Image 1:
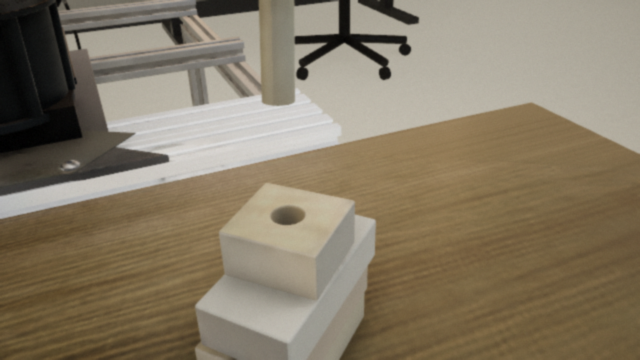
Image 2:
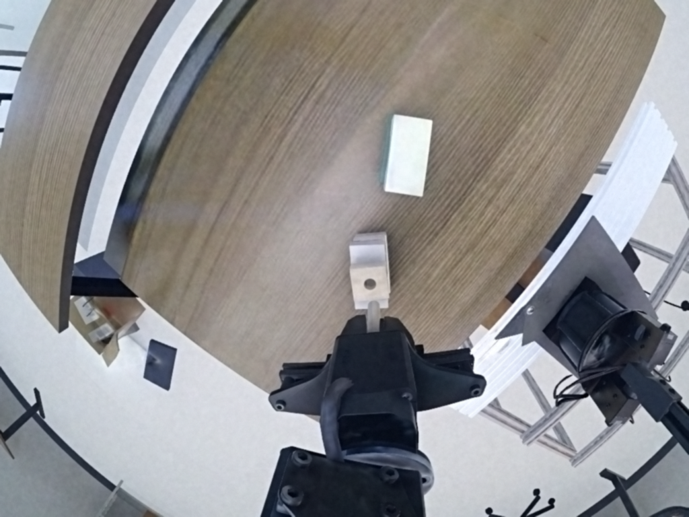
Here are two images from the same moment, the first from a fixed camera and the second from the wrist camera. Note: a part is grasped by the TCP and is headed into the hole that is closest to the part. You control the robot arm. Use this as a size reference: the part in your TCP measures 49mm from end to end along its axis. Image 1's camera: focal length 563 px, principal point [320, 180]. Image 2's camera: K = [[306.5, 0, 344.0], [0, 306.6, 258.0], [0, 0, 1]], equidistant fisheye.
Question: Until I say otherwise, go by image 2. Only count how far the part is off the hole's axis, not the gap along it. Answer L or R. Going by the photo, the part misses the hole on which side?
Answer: R

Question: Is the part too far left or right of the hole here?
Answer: right

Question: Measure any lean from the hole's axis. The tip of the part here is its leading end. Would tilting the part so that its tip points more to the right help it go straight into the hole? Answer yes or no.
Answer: yes

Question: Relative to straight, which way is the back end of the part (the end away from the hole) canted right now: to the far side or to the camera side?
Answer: Far side

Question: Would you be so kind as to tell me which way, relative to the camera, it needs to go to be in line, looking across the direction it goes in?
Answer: Toward the camera

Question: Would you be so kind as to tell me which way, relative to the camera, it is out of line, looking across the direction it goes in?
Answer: Away from the camera

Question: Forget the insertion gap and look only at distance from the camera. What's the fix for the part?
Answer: Move it toward the camera.
